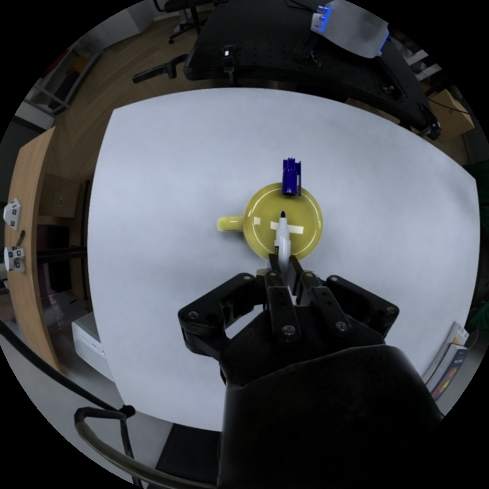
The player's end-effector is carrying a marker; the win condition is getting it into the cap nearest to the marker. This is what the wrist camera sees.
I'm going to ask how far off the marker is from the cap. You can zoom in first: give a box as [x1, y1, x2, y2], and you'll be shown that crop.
[240, 170, 340, 270]
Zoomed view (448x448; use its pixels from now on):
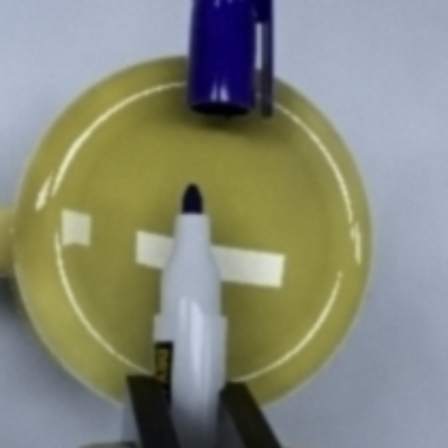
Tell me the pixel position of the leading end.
[192, 183]
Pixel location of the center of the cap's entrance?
[219, 109]
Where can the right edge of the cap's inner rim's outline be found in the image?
[249, 112]
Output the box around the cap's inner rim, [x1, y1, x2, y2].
[190, 102, 249, 116]
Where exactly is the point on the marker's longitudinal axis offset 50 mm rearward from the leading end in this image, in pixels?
[186, 420]
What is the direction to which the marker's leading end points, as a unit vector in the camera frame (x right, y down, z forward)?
[0.04, -1.00, 0.06]
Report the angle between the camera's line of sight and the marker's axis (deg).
75.4 deg
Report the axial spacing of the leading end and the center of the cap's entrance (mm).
18.1 mm
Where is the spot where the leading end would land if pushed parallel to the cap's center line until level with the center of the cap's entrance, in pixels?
[197, 100]
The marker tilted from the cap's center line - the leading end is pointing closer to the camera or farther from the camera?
farther
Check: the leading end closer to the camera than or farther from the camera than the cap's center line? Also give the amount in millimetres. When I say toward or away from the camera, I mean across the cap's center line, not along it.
closer, 6.8 mm
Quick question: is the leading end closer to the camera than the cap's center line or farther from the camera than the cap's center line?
closer
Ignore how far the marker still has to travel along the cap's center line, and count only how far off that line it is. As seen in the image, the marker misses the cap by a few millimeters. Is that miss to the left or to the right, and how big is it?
To the left, 5.1 mm
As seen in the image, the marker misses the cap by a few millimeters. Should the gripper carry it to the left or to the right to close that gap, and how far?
To the right, 5.1 mm
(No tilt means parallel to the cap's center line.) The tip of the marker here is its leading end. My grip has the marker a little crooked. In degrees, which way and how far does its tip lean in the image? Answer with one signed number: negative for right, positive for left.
3.4°
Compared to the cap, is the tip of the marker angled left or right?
Left.
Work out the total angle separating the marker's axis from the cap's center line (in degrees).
7.0 deg
